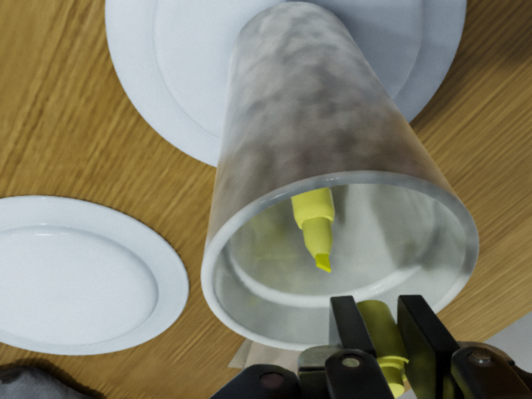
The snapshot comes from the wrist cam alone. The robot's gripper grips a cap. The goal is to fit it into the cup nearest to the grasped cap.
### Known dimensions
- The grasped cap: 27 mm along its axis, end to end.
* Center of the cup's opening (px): (339, 278)
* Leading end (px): (366, 314)
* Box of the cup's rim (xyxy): [212, 184, 466, 348]
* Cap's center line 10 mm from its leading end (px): (373, 340)
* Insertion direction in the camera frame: [-0.08, -0.68, 0.73]
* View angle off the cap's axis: 55 degrees
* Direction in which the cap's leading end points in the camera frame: [-0.09, -0.66, 0.75]
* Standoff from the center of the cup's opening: 9.7 mm
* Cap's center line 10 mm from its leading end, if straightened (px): (372, 341)
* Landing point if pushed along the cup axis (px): (359, 290)
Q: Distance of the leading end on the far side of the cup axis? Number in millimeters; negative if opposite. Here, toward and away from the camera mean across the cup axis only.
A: 8.3
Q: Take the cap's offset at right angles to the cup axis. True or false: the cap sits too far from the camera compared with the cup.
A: True
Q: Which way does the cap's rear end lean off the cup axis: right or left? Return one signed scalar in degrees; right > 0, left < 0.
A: 1
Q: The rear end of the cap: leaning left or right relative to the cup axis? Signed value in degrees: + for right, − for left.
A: 1
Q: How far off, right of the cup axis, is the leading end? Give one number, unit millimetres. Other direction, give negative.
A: 5.5
